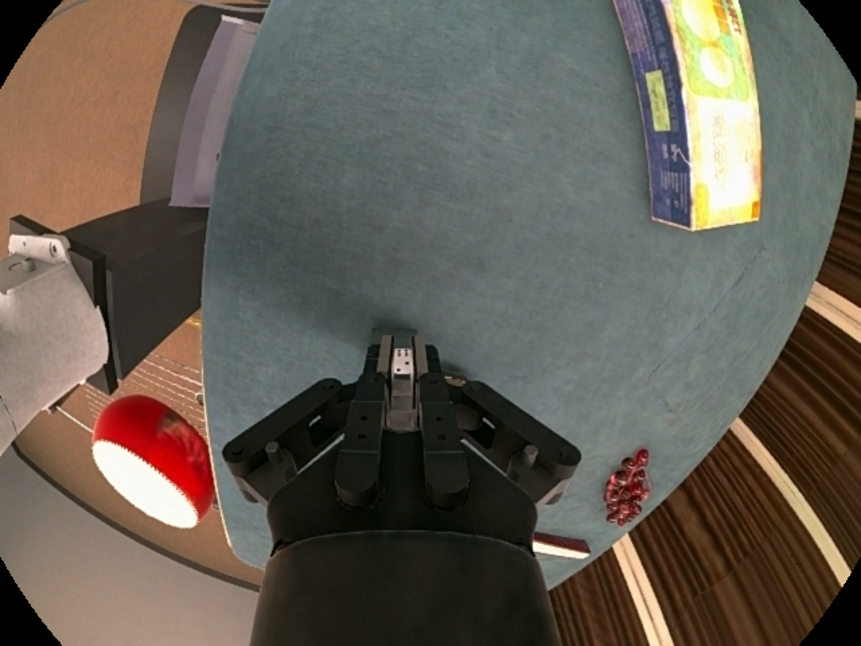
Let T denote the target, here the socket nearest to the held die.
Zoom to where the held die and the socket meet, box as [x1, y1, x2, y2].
[330, 280, 470, 420]
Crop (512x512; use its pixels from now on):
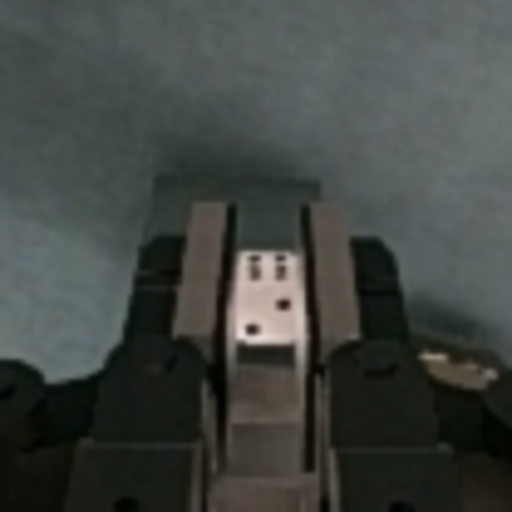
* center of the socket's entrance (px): (262, 393)
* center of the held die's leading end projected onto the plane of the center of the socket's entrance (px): (265, 384)

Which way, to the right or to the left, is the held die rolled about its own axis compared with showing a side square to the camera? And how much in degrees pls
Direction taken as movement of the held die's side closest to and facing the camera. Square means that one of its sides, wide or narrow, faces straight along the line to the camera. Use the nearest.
right, 1.1 degrees
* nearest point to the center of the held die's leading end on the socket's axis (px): (263, 336)
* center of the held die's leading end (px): (266, 327)
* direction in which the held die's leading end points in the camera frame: [-0.06, 0.90, 0.44]

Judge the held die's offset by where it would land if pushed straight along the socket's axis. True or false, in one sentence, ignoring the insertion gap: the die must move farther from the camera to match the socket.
False, it must not move farther from the camera.

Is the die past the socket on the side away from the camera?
Yes

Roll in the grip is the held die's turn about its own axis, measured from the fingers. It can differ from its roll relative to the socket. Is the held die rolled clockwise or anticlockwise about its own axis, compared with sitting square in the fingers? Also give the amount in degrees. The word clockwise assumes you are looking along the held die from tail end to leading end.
anticlockwise, 1.0 degrees
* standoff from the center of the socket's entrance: 11.1 mm
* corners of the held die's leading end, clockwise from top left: (233, 308), (300, 308), (302, 347), (232, 347)
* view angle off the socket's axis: 52.2 degrees
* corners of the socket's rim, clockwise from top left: (224, 368), (301, 371), (302, 419), (221, 417)
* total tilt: 0.9 degrees
